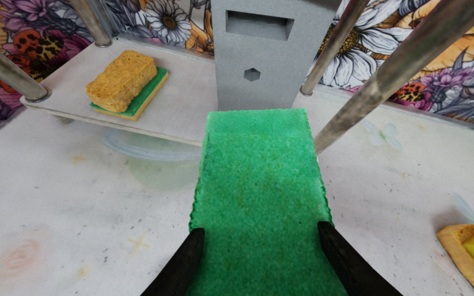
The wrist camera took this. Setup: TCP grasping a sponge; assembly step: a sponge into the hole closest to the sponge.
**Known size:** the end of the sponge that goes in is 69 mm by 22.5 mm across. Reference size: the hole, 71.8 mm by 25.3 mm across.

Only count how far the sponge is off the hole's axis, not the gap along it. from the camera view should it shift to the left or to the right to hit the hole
to the right
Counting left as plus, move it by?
-4 mm
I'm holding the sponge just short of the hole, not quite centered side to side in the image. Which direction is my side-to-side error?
Leftward.
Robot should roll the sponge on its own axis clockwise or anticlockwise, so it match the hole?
clockwise
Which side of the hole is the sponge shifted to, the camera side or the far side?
The far side, 9 mm.
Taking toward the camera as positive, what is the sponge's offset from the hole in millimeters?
-9 mm
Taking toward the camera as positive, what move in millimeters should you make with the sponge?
9 mm
